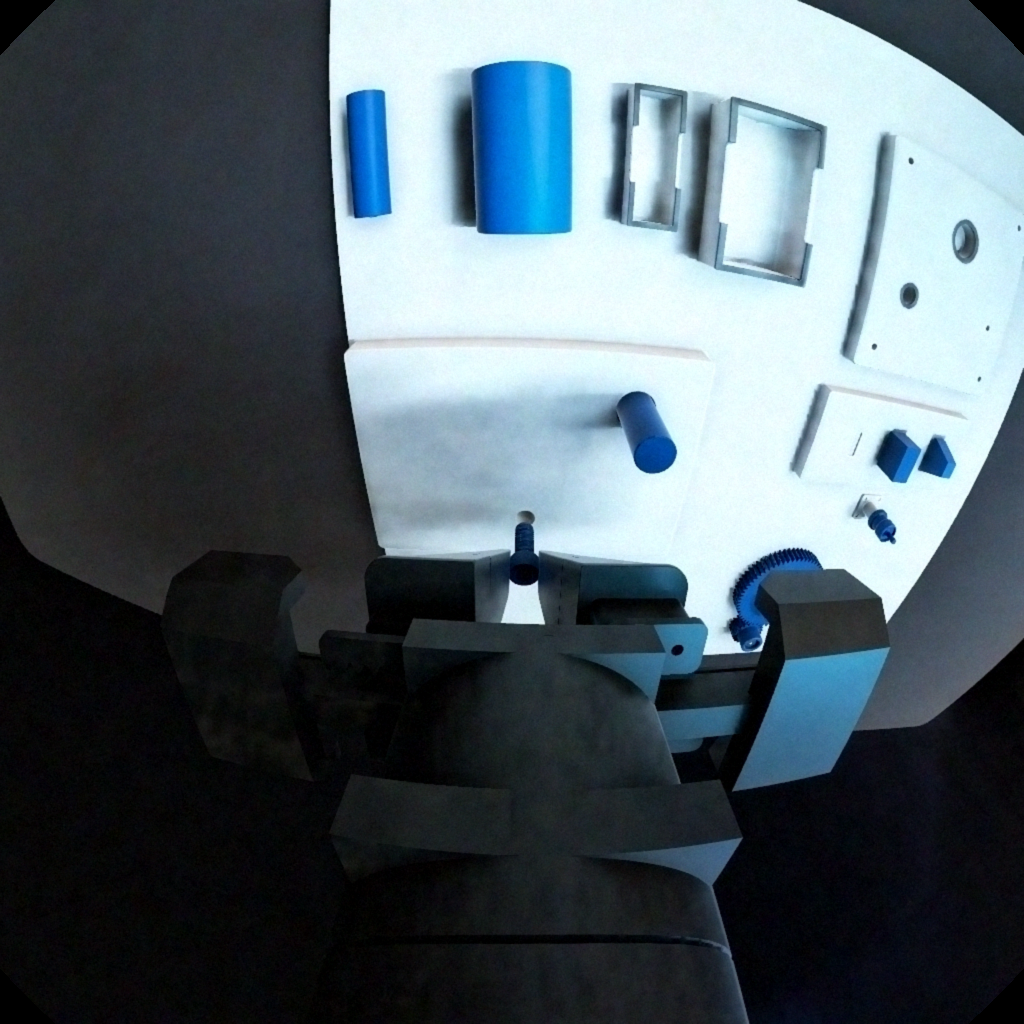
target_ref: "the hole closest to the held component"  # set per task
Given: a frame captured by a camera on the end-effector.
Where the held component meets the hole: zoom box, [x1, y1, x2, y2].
[450, 450, 600, 600]
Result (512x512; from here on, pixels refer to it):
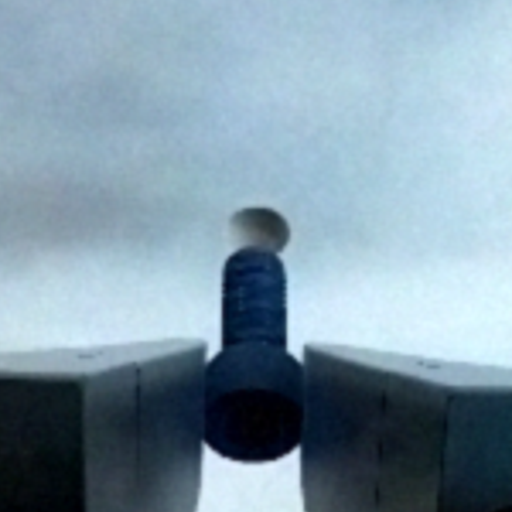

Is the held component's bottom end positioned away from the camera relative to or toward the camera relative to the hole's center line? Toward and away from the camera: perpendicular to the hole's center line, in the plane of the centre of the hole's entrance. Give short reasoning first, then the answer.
Leading end at (254, 271), hole at (256, 233)
Gap along the axis ≈ 18.4 mm
Pushed straight in, it lands at (255, 183)
Its miss has a component of 50.7 px toward the camera
Scale that way ≈ 5.77 px/mm
Offset = 50.7 / 5.77 = 8.8 mm
Answer: toward

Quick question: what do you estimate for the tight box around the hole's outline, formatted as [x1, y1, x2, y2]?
[223, 208, 288, 258]

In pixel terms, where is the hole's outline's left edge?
(223, 233)

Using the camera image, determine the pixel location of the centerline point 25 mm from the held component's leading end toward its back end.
(253, 410)

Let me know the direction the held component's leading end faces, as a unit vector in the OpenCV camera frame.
[0.03, -0.61, 0.80]

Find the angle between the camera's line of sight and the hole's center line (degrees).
39 degrees

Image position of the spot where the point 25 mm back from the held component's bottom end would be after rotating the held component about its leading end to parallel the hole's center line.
(252, 412)

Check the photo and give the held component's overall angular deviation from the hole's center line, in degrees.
1 degree
